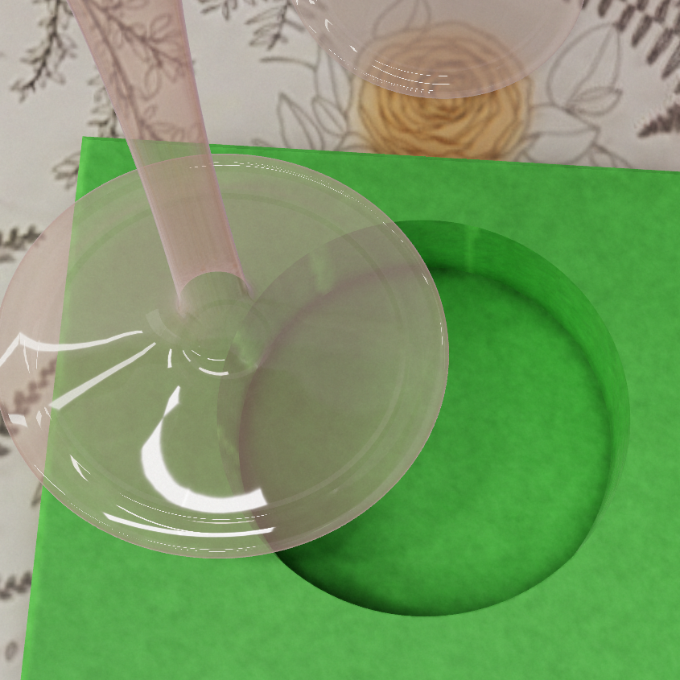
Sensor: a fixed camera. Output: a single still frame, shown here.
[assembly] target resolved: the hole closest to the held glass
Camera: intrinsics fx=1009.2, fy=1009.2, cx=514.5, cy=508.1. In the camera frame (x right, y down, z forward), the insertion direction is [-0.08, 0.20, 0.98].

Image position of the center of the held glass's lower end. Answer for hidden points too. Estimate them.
[230, 348]

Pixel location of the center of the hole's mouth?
[426, 410]

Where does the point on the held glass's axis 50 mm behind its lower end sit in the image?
[172, 152]

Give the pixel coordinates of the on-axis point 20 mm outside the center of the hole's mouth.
[426, 372]

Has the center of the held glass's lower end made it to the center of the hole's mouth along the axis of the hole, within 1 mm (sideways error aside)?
no

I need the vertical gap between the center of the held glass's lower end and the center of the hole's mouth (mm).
12.3 mm

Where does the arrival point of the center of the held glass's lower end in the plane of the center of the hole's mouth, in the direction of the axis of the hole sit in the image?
[244, 374]

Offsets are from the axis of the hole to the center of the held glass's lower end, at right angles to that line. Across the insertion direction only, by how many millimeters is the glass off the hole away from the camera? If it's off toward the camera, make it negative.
+15.2 mm

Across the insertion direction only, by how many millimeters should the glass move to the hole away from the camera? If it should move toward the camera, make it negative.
-15.2 mm

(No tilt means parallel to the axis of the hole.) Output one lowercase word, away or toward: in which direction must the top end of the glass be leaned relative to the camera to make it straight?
toward

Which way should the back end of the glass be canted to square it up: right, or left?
It should be canted left.

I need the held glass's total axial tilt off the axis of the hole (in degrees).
7 degrees

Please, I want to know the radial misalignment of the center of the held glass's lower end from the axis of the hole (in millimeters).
31.8 mm
